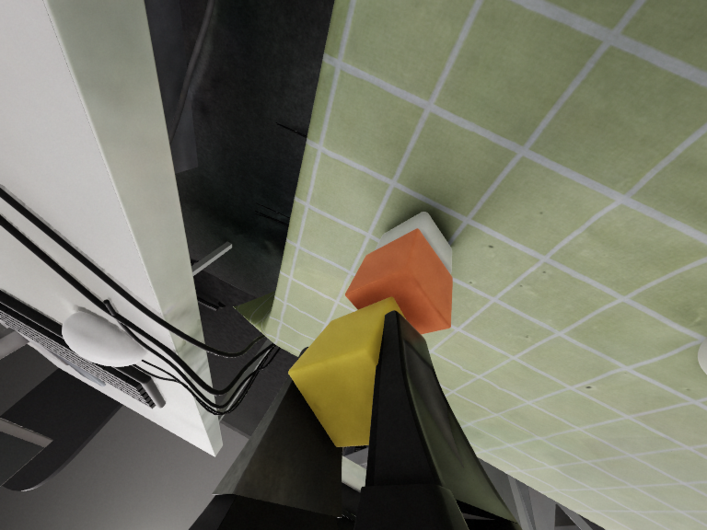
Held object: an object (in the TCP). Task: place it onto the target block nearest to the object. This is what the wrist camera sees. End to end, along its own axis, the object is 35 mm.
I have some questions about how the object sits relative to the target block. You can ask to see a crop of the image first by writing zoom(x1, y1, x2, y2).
zoom(230, 160, 530, 460)
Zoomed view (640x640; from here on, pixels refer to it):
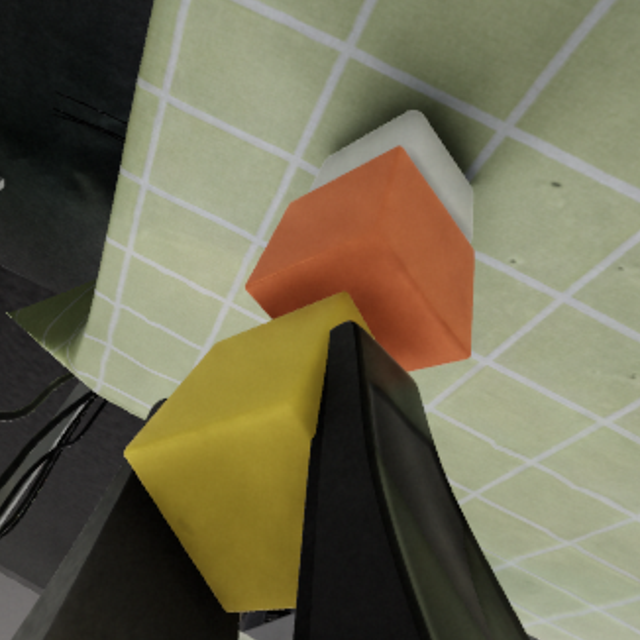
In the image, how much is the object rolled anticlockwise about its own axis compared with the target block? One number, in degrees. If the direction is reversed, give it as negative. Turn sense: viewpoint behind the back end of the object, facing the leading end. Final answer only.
-2
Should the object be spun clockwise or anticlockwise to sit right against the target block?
anticlockwise
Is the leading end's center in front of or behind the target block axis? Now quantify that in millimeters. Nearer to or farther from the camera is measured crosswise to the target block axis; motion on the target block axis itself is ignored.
11 mm behind
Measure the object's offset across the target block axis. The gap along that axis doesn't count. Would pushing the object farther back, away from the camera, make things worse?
Yes
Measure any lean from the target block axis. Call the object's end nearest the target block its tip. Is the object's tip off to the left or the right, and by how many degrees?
The right, 4°
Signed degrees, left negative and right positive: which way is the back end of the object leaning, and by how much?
-4°
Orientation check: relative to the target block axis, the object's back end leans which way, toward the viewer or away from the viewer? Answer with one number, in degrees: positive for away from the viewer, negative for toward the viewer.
-16
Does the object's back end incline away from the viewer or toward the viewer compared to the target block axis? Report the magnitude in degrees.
16 degrees toward
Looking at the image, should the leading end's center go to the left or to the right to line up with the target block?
right
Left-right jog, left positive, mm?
-3 mm
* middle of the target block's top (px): [350, 322]
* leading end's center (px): [315, 384]
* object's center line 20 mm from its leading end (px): [285, 451]
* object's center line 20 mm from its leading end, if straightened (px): [288, 473]
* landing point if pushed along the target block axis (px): [326, 350]
